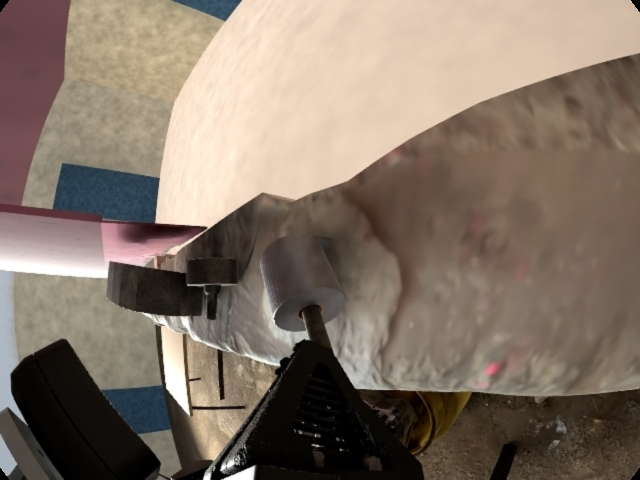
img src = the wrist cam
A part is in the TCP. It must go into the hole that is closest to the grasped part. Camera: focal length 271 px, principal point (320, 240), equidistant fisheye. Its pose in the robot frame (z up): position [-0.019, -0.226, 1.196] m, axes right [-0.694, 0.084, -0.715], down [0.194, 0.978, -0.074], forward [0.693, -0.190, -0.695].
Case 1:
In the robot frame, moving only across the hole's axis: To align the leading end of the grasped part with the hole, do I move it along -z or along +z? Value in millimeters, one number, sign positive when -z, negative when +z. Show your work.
Move right ≈ -0.4 mm, along [-0.63, -0.26, -0.73]
Move to the far side ≈ 6.8 mm, along [0.53, 0.55, -0.65]
z: -0.4 × -0.73 + 6.8 × -0.65 = -4.1 mm
=> 4.1
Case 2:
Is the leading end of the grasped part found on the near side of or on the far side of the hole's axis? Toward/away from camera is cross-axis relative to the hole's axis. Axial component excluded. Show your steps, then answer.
Leading end at (310, 311), hole at (310, 312)
Gap along the axis ≈ 3.6 mm
Pushed straight in, it lands at (309, 306)
Its miss has a component of 5.7 px to the near side
Scale that way ≈ 0.83 px/mm
Offset = 5.7 / 0.83 = 6.9 mm
=> Near side
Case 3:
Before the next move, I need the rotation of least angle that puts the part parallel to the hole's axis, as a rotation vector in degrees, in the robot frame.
[-7, -4, -4]
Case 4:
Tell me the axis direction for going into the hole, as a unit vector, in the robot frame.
[0.57, -0.79, -0.21]
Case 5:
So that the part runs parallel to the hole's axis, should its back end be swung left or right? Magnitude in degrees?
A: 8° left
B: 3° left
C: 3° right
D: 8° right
C
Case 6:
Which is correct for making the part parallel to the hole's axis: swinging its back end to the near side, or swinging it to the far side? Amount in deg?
Far side, 8°
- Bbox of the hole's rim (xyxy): [298, 304, 322, 319]
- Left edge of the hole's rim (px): (298, 316)
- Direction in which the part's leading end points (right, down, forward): [-0.23, -0.56, 0.79]
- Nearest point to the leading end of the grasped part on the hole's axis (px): (312, 316)
